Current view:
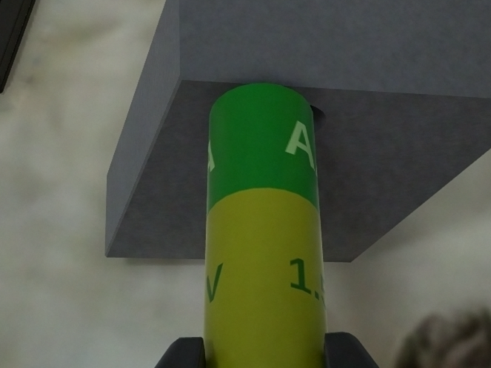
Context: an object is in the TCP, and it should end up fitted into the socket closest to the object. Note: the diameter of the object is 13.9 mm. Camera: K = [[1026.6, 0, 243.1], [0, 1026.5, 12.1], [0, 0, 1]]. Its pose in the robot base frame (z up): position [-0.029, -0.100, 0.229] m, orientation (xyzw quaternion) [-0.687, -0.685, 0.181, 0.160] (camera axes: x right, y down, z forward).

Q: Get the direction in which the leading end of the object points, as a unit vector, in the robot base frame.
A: [-0.94, -0.02, -0.33]

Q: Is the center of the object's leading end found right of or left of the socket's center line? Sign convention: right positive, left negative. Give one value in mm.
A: -1.1

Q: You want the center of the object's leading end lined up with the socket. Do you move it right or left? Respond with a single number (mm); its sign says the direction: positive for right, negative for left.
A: 1.1

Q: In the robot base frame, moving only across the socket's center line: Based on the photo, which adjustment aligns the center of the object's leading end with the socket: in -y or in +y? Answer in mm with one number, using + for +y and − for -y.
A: 1.2

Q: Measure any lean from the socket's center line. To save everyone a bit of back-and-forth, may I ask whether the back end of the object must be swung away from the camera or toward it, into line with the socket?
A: Away

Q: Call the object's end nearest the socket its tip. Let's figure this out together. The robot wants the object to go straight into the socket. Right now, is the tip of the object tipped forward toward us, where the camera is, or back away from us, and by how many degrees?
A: Back away from us, 19.1 degrees.

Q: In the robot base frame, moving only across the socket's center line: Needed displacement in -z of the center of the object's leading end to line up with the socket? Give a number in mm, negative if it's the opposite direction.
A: 12.9

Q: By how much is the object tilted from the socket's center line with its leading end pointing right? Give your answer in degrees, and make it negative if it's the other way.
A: 1.2

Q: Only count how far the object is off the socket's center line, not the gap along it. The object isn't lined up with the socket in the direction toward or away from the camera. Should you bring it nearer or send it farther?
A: Farther

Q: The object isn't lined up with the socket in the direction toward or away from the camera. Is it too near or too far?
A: Too near

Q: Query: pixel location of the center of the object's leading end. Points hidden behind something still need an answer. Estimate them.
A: [261, 110]

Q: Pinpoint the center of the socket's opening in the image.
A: [269, 122]

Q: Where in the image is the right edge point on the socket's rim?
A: [326, 119]

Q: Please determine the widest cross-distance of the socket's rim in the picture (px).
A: 114

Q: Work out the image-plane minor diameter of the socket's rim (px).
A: 42

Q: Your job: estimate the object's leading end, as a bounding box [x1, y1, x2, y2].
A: [209, 75, 312, 143]

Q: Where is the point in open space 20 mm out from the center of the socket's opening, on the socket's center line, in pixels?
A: [276, 256]

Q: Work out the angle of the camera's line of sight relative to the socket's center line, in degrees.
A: 68.2

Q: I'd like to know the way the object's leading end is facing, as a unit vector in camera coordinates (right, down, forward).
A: [0.00, -0.68, 0.73]

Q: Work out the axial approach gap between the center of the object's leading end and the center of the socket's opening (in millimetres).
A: 3.4

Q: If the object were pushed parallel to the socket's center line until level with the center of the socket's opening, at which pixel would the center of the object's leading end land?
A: [259, 88]

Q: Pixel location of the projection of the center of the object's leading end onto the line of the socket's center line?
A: [270, 143]

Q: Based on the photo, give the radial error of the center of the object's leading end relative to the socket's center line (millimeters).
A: 12.9

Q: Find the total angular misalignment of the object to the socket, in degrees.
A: 19.1
